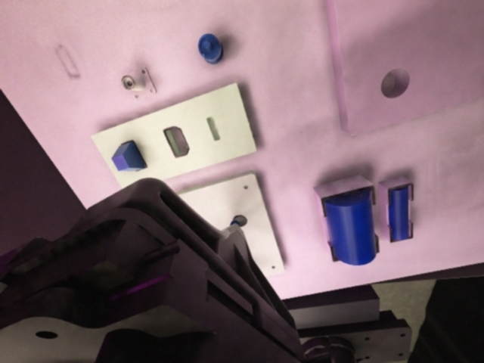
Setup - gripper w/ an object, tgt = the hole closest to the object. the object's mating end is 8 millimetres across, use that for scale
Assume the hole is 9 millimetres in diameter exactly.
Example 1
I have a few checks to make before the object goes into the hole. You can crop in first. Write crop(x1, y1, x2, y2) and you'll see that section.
crop(190, 170, 290, 270)
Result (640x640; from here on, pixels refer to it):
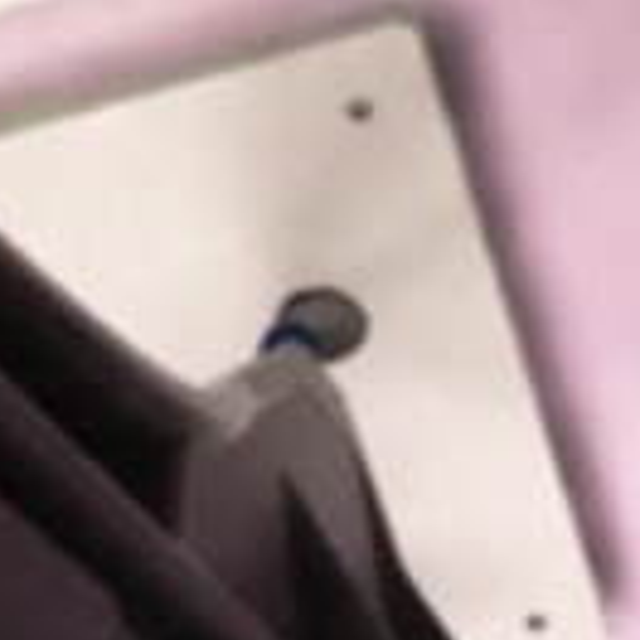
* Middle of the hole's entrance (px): (321, 326)
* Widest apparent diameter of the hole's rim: 66 px
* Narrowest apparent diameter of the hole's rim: 56 px
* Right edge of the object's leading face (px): (319, 351)
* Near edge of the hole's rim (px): (324, 297)
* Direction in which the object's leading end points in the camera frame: [0.10, -0.25, 0.96]
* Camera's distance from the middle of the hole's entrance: 17.7 cm
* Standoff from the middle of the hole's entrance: 2 mm
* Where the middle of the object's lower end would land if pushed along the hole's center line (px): (290, 339)

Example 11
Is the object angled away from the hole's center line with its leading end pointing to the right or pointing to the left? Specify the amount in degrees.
Can't tell exactly from this view: somewhere between 12° left and 22° right. I'd look again from closer, or from another side.

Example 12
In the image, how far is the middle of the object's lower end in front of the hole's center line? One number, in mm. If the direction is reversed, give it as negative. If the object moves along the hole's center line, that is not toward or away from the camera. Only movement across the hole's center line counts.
-3

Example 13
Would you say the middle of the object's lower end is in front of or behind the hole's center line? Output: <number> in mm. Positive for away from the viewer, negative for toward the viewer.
3

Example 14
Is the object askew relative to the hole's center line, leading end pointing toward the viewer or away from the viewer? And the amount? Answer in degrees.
Can't tell exactly from this view: probably between 3° away and 37° away. A closer look or another angle would help.
